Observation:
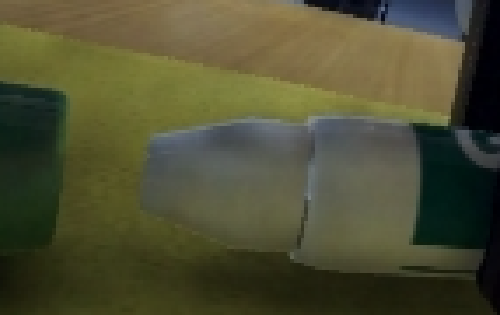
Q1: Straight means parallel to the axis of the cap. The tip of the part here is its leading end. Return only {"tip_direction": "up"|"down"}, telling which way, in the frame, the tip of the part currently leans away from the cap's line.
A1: {"tip_direction": "up"}
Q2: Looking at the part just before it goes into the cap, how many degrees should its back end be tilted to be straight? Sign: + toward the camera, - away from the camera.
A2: -14.2°
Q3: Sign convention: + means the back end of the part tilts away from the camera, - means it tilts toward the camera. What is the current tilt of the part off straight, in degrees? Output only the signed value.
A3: -14.2
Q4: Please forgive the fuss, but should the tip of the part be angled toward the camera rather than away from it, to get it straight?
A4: Yes
